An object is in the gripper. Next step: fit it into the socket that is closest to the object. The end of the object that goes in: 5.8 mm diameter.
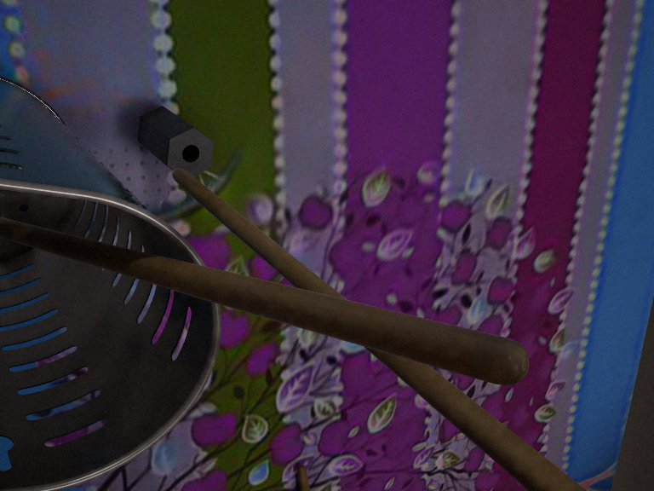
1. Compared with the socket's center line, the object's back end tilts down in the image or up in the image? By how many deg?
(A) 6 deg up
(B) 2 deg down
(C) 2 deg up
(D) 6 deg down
D

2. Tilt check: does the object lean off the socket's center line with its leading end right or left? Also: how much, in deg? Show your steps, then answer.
Leading end at (176, 172)
50 mm back along its center line: (248, 232)
If it were straight, that would be at (231, 219)
The difference has a component of 16.9 px right
At about 3.15 px/mm, that's 16.9 / 3.15 = 5.4 mm
Its back end leans asin(5.4 / 50) = 6° that way, so its leading end points left
Answer: left, 6 deg

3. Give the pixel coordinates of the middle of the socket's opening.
(190, 153)

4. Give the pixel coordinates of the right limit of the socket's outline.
(199, 152)

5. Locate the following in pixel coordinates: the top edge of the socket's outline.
(190, 144)

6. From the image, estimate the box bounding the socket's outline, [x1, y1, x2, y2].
[182, 144, 199, 162]

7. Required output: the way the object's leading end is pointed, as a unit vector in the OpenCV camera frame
[-0.58, -0.43, 0.70]

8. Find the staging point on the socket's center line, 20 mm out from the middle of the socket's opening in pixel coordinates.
(210, 168)

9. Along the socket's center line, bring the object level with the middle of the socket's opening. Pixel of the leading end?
(162, 161)
